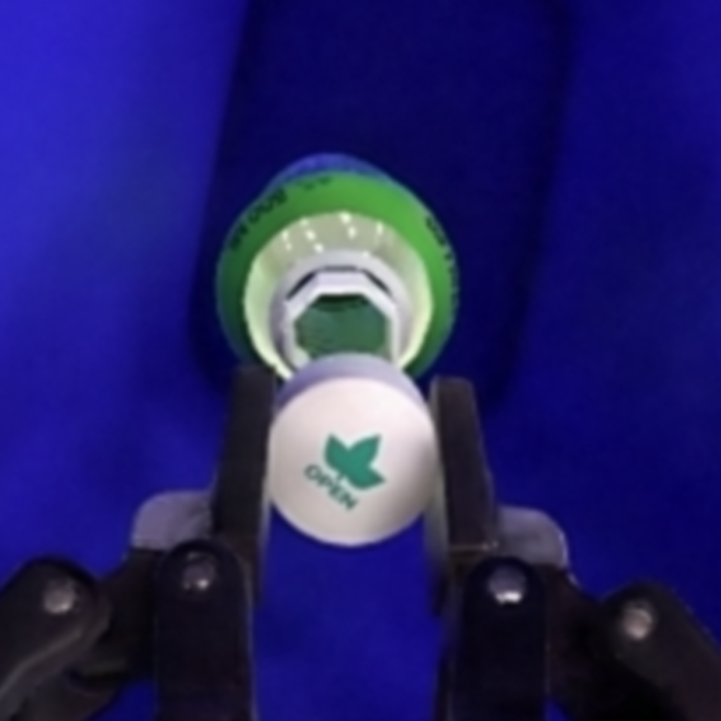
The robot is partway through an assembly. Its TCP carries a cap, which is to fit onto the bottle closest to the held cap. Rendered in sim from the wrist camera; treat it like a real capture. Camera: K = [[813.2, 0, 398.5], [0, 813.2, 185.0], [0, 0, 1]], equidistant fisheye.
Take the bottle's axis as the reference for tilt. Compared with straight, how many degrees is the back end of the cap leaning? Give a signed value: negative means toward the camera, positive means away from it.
-4.7°

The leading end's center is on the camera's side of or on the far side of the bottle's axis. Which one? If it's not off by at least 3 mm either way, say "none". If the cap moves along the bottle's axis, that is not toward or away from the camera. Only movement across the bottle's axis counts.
Far side

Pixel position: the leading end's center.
(348, 429)

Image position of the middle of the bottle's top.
(342, 342)

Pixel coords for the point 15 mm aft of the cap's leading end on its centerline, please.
(350, 453)

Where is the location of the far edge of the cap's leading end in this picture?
(356, 503)

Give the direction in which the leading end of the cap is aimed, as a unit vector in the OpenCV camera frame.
[-0.08, 0.02, 1.00]

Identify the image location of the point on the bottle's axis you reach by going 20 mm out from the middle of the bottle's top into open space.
(345, 370)

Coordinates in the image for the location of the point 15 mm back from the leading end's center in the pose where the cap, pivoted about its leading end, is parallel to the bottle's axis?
(351, 460)

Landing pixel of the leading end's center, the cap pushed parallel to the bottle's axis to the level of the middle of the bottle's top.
(346, 406)

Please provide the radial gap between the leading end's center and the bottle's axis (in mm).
13.5
